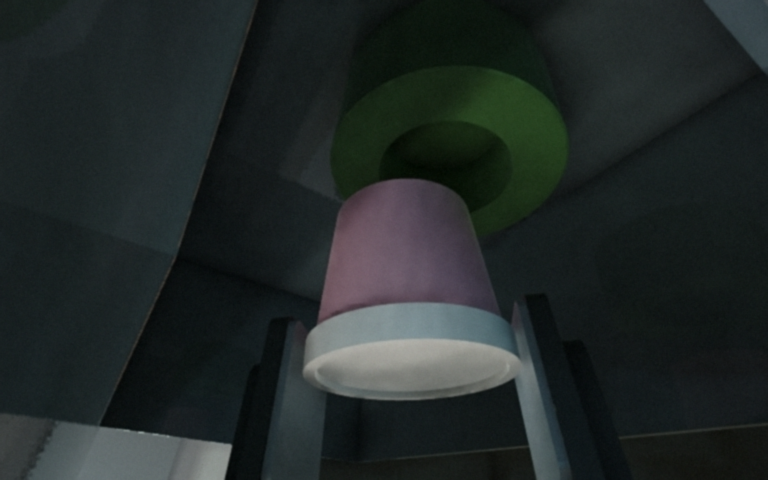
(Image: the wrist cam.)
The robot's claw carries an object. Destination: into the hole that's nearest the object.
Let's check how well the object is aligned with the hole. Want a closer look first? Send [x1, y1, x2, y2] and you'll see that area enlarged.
[190, 0, 640, 450]
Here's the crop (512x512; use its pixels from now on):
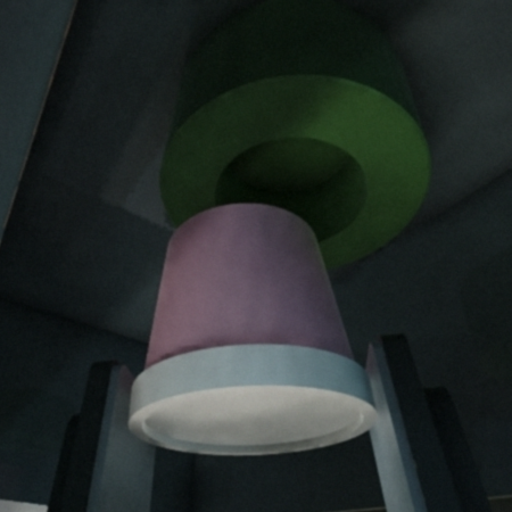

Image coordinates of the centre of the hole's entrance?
(289, 199)

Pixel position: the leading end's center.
(242, 255)

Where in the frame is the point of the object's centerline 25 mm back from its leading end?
(246, 331)

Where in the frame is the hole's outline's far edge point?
(286, 247)

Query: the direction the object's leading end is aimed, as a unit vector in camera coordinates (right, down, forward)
[-0.02, -0.82, 0.57]

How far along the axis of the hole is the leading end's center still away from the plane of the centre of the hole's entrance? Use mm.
26.9 mm

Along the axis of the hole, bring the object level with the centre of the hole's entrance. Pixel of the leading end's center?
(245, 191)

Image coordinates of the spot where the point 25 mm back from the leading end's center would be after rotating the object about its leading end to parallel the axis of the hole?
(238, 330)

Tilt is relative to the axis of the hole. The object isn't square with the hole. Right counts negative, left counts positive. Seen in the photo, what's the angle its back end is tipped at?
-4.8°

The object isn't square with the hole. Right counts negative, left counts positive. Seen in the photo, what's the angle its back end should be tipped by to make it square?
4.8°

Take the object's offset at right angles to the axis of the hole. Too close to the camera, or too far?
Too close.

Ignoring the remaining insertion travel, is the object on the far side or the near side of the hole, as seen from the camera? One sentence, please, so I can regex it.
It is on the near side.
